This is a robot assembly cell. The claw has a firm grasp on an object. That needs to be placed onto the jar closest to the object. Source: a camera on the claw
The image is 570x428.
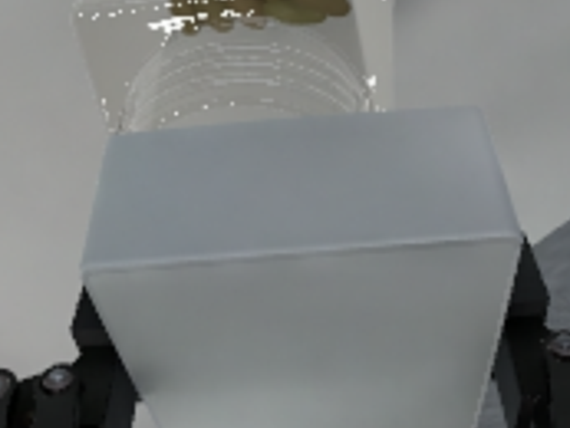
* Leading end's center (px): (306,243)
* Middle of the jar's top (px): (244,205)
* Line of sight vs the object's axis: 49 degrees
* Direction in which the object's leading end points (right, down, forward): [-0.05, -0.76, 0.65]
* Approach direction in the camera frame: [-0.06, -0.76, 0.65]
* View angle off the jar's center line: 46 degrees
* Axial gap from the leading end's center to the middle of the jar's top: 3.2 mm
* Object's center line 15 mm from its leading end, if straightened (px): (310,314)
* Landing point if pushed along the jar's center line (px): (305,229)
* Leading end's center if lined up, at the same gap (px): (244,219)

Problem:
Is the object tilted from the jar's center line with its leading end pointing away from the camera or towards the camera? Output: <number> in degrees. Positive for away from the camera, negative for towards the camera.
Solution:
0

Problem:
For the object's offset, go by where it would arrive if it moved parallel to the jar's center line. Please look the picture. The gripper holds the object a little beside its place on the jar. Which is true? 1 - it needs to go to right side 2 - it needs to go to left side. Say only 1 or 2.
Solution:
2

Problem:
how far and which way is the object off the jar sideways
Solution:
10.4 mm right

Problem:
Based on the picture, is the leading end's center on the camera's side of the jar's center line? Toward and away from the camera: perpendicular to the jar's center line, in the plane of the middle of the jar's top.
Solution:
No

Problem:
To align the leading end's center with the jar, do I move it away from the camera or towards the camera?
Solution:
Towards
